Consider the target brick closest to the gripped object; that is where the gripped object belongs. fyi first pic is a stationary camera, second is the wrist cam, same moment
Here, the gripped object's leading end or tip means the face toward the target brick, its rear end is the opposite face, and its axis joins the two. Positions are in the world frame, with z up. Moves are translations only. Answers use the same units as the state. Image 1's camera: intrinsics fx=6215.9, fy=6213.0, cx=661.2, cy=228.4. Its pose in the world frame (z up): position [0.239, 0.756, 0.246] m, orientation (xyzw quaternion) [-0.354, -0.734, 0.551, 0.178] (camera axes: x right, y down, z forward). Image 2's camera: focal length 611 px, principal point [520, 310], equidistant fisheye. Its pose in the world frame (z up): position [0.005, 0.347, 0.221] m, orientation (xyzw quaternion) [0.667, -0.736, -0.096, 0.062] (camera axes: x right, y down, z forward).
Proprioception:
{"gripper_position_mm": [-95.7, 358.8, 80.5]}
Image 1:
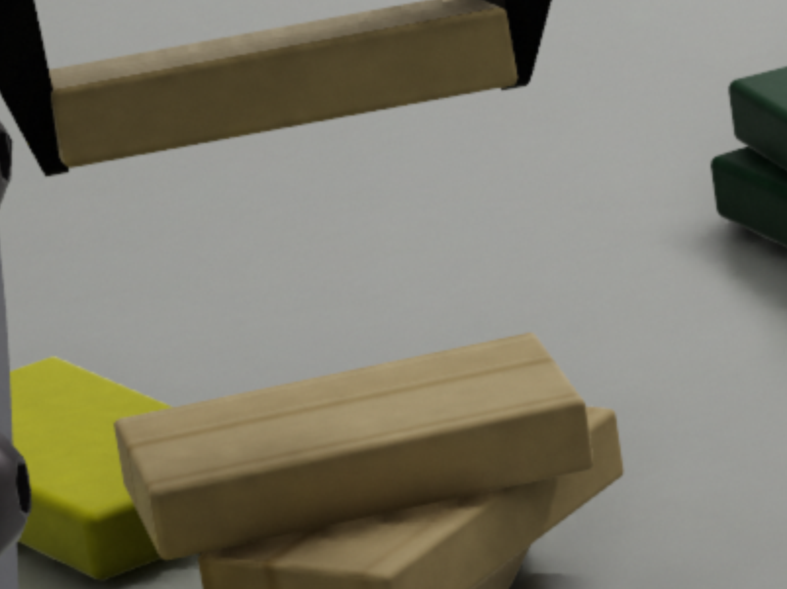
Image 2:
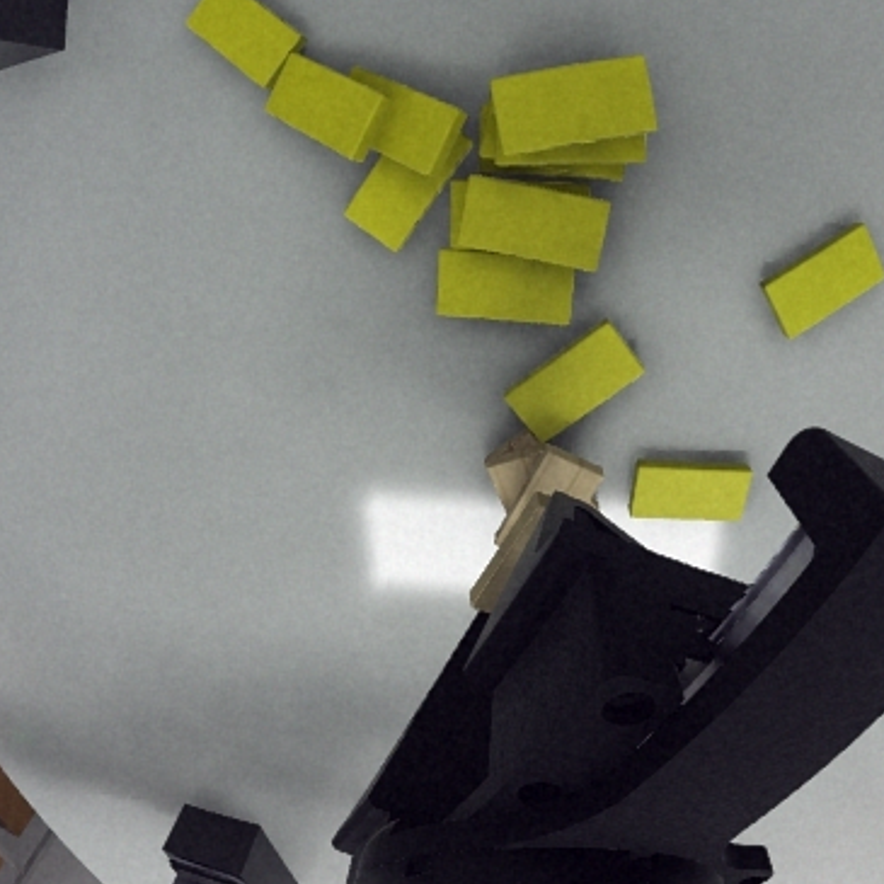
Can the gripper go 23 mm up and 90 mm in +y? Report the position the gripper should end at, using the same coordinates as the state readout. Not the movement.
[-95.7, 448.8, 103.5]
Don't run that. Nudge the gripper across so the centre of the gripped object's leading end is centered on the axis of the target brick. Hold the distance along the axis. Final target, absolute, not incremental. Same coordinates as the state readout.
[-101.2, 355.1, 80.5]
